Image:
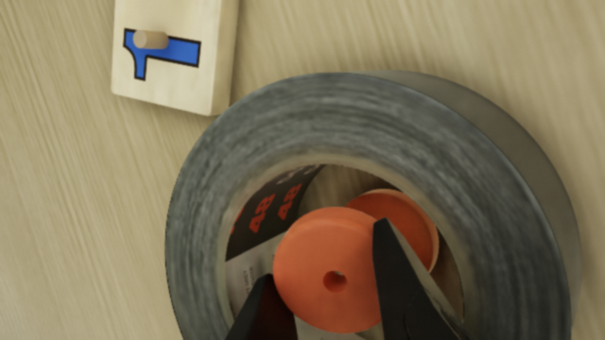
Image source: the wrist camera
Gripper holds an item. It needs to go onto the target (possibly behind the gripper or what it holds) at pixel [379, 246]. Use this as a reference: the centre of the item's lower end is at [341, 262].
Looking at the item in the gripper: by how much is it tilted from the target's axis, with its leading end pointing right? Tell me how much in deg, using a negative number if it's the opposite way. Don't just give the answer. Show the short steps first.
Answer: Leading end at [341, 262]
10 mm back along its center line: [334, 279]
If it were straight, that would be at [326, 273]
The difference has a component of 7.5 px right
At about 3.28 px/mm, that's 7.5 / 3.28 = 2.3 mm
Its tail end leans asin(2.3 / 10) = 13° that way, so its leading end points left
Answer: -13

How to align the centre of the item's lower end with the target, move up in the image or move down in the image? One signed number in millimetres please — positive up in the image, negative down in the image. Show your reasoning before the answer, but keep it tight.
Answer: Leading end at [341, 262], target at [379, 246]
Gap along the axis ≈ 32.5 mm
Pushed straight on, it lands at [379, 234]
Its miss has a component of 11.7 px up in the image
Scale that way ≈ 2.78 px/mm
Offset = 11.7 / 2.78 = 4.2 mm
Answer: -4.2

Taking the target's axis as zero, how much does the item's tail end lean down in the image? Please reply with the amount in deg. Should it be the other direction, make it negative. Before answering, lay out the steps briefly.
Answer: Leading end at [341, 262]
10 mm back along its center line: [334, 279]
If it were straight, that would be at [326, 273]
The difference has a component of 5.4 px down in the image
At about 3.38 px/mm, that's 5.4 / 3.38 = 1.6 mm
Its tail end leans asin(1.6 / 10) = 9° that way, so its leading end points up in the image
Answer: 9

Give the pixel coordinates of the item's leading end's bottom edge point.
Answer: [342, 316]

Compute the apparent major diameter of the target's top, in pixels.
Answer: 108 px

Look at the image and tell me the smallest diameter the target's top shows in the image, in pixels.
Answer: 94 px

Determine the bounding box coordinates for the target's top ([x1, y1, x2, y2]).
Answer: [331, 194, 431, 296]

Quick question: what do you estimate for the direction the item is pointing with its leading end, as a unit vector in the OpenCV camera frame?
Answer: [0.25, -0.33, 0.91]
